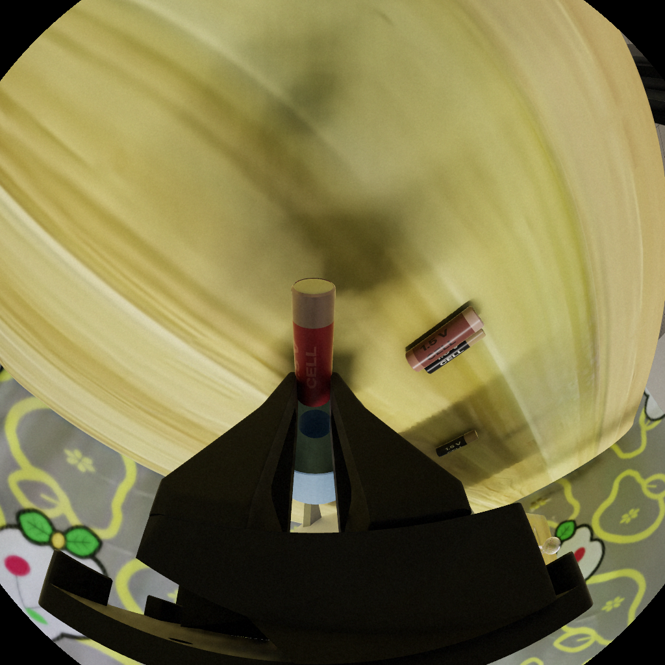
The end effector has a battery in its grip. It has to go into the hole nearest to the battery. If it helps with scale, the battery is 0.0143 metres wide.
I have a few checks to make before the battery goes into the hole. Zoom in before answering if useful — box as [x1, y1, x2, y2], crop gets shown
[210, 260, 440, 490]
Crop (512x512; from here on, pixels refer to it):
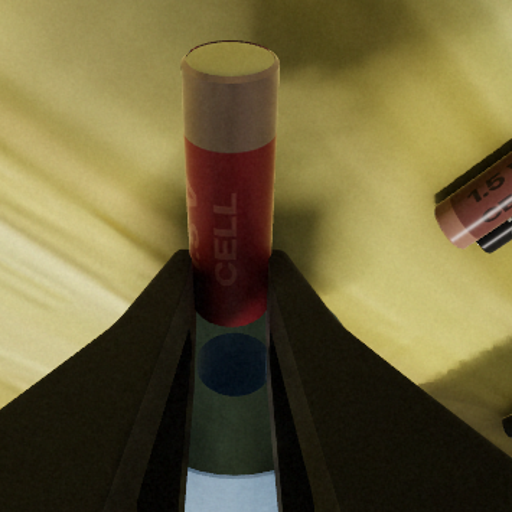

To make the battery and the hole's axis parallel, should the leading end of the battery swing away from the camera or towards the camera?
away

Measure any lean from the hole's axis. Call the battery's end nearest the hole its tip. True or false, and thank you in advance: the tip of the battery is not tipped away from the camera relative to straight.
True

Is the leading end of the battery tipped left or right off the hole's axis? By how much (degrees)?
0°

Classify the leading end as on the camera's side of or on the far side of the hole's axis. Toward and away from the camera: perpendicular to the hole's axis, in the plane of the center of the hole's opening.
camera's side

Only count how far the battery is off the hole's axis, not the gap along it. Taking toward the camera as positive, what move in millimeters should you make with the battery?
-2.1 mm
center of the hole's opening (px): (234, 363)
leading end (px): (230, 305)
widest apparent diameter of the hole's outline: 77 px
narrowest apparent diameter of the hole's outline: 63 px
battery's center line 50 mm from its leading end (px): (230, 60)
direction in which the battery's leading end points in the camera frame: [-0.04, 0.84, 0.55]
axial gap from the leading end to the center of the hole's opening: 23.8 mm
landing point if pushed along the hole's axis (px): (231, 371)
